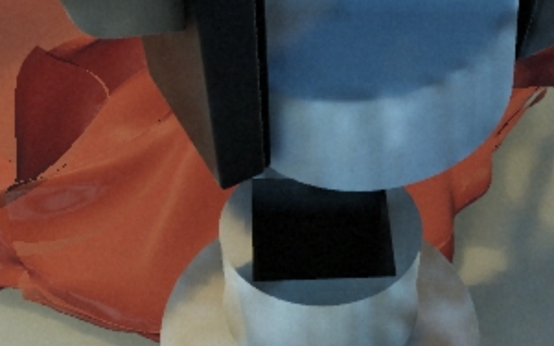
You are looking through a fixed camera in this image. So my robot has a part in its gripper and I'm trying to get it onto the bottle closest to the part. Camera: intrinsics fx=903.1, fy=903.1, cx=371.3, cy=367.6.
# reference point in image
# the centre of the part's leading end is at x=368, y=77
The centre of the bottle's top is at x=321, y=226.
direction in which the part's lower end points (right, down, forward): [0.09, 0.47, 0.88]
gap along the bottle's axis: 21.7 mm
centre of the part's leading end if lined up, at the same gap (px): x=321, y=113
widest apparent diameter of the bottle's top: 205 px
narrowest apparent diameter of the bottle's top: 151 px
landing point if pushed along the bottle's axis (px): x=362, y=191
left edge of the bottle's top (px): x=218, y=222

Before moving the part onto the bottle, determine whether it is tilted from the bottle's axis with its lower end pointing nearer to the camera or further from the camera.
further

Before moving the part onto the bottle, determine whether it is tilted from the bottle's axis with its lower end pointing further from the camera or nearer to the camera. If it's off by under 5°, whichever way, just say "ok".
further
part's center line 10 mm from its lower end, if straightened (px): x=372, y=13

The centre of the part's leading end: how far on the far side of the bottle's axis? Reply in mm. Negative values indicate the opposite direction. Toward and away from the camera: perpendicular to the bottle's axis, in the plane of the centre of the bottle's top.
+7.7

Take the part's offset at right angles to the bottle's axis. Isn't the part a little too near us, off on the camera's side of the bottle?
No

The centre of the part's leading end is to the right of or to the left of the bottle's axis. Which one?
right

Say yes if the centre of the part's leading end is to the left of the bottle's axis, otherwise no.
no
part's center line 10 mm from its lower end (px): x=361, y=19
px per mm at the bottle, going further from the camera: 4.9
